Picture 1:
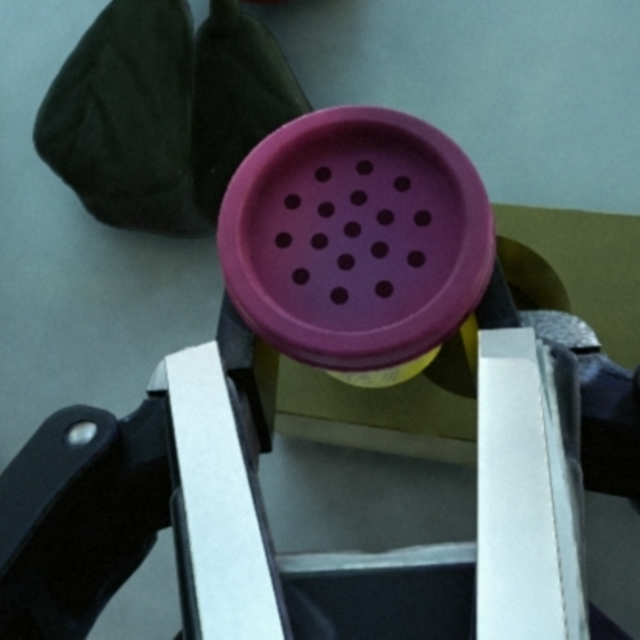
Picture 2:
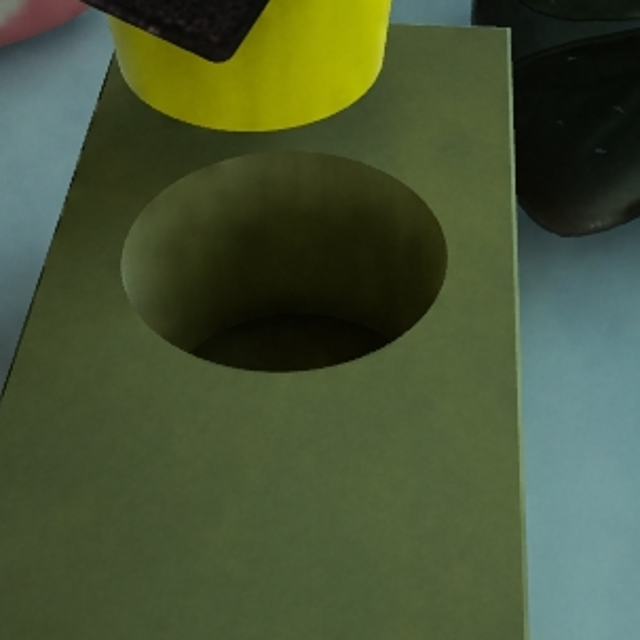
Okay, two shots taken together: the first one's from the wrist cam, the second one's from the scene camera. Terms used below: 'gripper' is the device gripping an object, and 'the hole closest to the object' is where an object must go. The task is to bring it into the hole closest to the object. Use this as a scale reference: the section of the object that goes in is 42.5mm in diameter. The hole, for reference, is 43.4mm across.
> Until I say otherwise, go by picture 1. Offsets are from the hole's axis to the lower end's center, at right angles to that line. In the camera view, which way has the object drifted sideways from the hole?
To the left
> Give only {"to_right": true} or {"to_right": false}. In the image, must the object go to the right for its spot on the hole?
{"to_right": true}
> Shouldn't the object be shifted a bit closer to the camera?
No
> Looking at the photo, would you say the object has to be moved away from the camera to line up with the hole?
Yes
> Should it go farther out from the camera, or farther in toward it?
Farther out from the camera, 3 mm.
